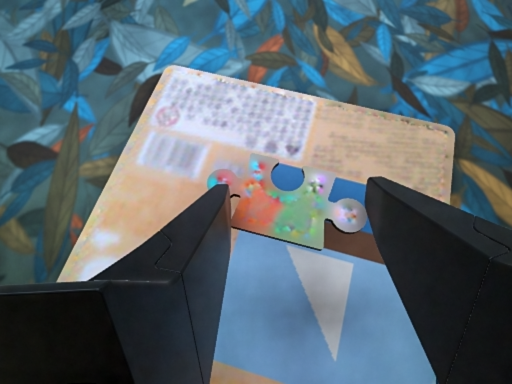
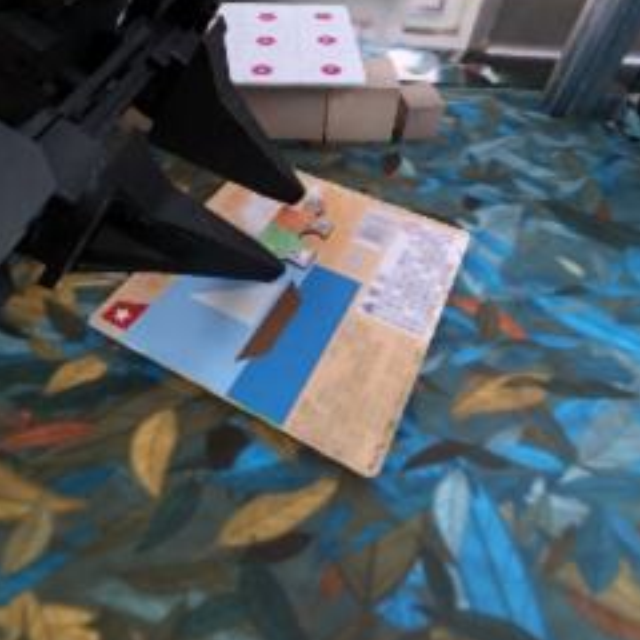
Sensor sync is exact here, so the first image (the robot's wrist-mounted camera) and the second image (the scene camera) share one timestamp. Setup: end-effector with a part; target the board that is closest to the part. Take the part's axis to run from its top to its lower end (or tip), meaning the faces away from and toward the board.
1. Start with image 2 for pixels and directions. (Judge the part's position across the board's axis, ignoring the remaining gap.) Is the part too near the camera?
Yes
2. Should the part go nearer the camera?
No
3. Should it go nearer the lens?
No
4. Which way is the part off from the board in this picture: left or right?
left
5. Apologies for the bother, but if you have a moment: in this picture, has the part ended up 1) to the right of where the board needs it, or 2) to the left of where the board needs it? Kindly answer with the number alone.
2
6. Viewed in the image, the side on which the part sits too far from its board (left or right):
Left
